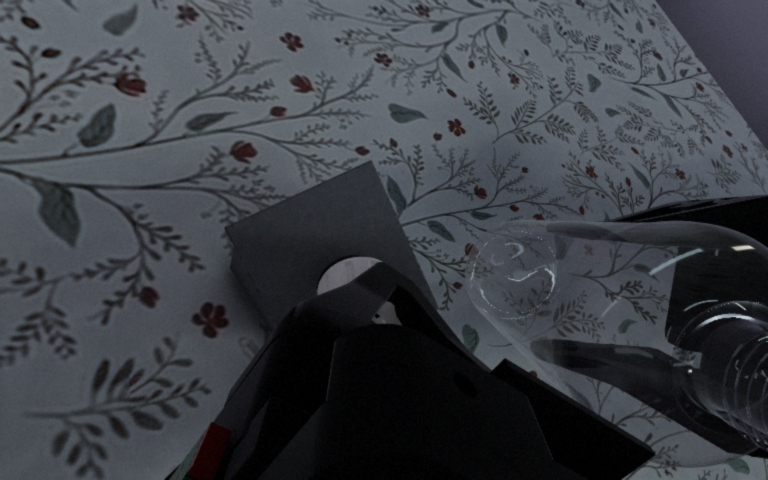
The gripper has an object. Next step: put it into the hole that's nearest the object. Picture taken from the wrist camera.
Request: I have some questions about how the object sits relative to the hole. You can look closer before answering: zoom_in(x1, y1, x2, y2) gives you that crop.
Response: zoom_in(280, 200, 460, 380)
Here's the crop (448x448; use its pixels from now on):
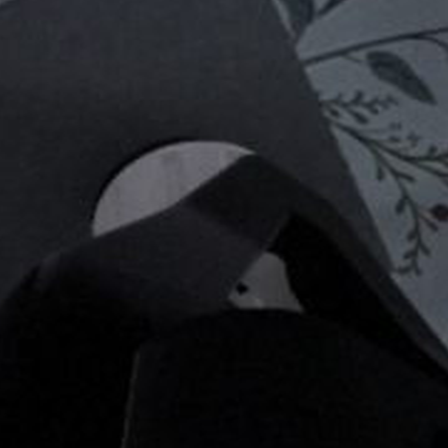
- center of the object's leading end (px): (196, 225)
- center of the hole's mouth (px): (183, 228)
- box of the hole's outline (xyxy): [90, 137, 274, 318]
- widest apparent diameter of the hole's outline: 186 px
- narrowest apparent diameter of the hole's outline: 179 px
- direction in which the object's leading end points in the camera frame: [-0.15, -0.52, 0.84]
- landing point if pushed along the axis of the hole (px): (185, 200)

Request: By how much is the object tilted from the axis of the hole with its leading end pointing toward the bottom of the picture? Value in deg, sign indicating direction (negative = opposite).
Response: -26.2

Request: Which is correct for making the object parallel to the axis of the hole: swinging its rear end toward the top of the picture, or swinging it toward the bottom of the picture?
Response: up

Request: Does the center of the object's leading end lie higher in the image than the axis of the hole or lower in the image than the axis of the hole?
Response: higher

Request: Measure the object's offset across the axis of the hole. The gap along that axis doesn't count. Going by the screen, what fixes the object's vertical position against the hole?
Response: Bring it lower

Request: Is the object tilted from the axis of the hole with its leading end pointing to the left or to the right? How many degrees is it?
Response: left, 1.0°
